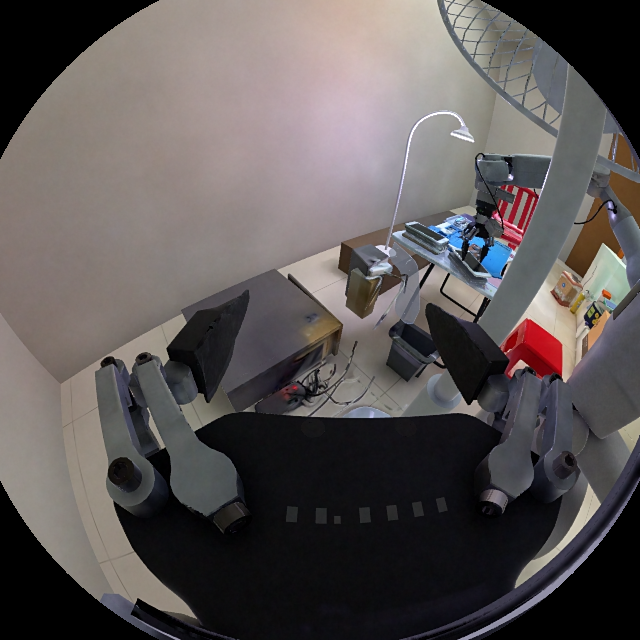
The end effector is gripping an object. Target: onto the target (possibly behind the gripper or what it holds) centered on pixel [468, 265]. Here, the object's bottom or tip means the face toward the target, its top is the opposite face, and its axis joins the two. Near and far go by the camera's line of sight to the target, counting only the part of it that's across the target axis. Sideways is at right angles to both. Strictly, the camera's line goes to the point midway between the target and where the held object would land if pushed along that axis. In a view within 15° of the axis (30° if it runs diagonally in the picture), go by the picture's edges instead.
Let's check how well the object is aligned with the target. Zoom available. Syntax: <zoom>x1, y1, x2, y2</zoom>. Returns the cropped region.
<zoom>410, 220, 510, 320</zoom>
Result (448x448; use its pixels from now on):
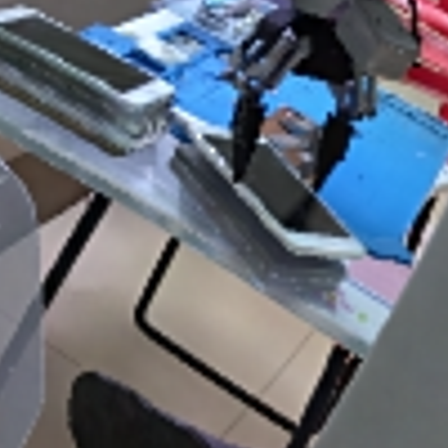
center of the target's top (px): (261, 202)
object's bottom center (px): (271, 192)
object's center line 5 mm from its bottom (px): (274, 186)
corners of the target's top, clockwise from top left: (174, 141), (247, 151), (352, 272), (277, 264)
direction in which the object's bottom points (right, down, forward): [-0.07, 0.70, 0.71]

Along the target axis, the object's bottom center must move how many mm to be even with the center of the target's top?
Unclear at this size: probably 0 to 34 mm. A closer look would settle it.
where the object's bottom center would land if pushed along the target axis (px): (264, 207)
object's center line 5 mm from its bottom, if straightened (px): (274, 186)
